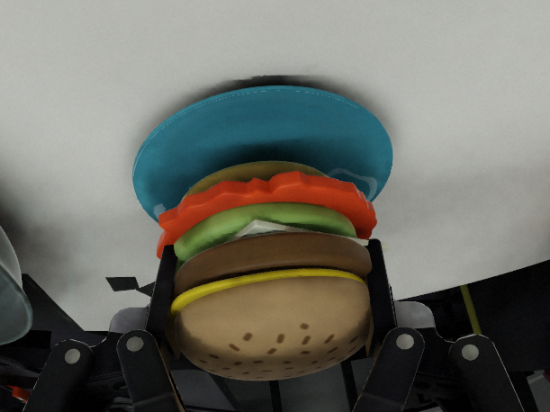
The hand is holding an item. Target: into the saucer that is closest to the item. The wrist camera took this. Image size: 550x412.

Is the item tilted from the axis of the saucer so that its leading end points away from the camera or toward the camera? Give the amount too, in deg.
0.8 deg toward
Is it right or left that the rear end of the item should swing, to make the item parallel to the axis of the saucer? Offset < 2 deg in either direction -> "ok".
ok
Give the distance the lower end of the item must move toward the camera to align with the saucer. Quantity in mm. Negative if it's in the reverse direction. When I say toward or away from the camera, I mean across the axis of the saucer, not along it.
7.7
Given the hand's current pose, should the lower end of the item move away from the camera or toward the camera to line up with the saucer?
toward
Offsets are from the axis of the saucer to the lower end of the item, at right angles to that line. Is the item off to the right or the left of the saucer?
It's off to the left.
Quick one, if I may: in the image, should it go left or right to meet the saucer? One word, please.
right
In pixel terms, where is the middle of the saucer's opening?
(267, 185)
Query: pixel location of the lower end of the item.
(259, 204)
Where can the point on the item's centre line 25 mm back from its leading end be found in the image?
(266, 263)
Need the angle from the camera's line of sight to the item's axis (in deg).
57.5
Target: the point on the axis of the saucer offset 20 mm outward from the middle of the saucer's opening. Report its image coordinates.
(274, 230)
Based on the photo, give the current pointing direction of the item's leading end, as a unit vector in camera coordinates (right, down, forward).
[-0.10, -0.69, 0.72]
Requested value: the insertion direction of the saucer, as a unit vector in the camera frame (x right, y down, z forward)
[-0.11, -0.68, 0.73]
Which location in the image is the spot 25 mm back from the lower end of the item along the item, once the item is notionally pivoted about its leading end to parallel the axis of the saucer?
(266, 262)
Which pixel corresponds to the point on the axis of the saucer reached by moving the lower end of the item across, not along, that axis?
(268, 192)
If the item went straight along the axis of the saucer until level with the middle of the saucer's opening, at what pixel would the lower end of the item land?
(258, 198)
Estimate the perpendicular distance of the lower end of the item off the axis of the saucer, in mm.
8.8
